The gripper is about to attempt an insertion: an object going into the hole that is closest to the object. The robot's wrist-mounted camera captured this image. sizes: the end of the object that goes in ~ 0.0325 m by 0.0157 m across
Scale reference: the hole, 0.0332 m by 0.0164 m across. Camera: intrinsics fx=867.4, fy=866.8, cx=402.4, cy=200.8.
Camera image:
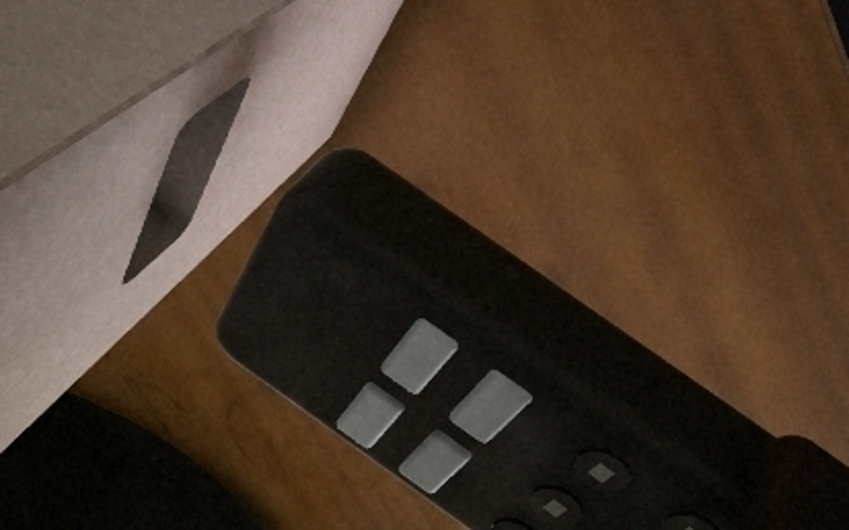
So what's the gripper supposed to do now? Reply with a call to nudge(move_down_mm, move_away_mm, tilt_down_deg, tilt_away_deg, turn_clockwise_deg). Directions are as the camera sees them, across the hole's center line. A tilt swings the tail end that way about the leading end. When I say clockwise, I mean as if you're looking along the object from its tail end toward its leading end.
nudge(0.5, 4.7, 0, 0, 1)
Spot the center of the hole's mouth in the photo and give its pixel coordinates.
(184, 185)
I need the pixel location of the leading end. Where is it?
(266, 239)
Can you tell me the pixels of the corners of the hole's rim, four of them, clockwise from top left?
(180, 123), (255, 69), (187, 230), (118, 292)
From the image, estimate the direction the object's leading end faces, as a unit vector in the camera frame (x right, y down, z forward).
[-0.82, -0.57, 0.05]
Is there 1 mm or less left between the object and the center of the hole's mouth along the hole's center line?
no
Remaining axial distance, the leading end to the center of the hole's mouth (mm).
13.9 mm
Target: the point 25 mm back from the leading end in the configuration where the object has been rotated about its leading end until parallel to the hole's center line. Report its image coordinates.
(425, 353)
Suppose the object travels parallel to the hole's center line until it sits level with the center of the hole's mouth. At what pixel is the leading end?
(179, 176)
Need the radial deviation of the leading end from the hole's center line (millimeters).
4.7
